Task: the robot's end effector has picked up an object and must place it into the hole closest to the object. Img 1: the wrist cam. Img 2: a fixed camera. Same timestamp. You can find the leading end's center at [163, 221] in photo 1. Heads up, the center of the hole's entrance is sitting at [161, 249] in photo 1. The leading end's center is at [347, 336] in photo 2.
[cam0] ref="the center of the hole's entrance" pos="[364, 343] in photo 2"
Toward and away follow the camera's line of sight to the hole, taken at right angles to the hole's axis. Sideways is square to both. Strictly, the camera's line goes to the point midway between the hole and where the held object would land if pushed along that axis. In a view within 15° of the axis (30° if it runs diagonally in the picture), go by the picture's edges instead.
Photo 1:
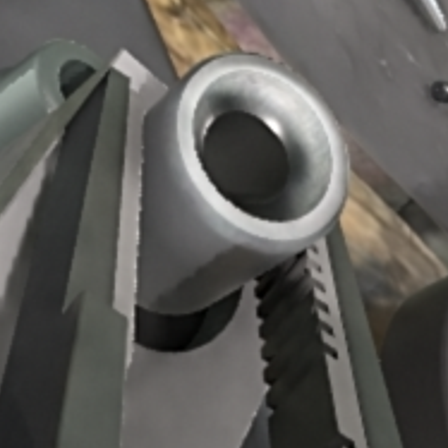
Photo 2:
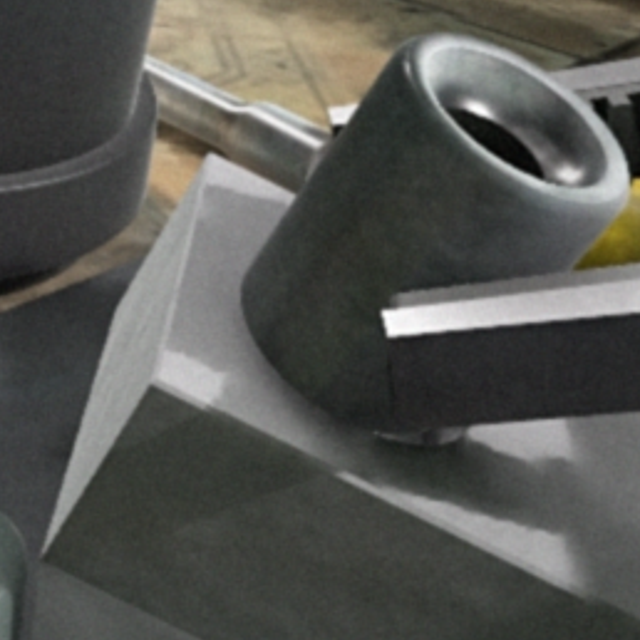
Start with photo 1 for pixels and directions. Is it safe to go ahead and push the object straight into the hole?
No. Swing the object's back end 3° down in the image and 2° away from the camera, pivoting on its leading end. Move the object 3.4 mm down in the image and 1.7 mm toward the camera. Then slide it straight in.
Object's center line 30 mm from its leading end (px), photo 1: [247, 155]
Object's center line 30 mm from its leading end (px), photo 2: [491, 147]
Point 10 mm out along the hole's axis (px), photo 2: [408, 282]
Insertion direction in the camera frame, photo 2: [-0.39, 0.78, 0.48]
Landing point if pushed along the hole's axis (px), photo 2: [341, 344]
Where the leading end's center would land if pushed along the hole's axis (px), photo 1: [159, 223]
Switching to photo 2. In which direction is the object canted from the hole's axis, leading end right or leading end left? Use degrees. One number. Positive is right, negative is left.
-2
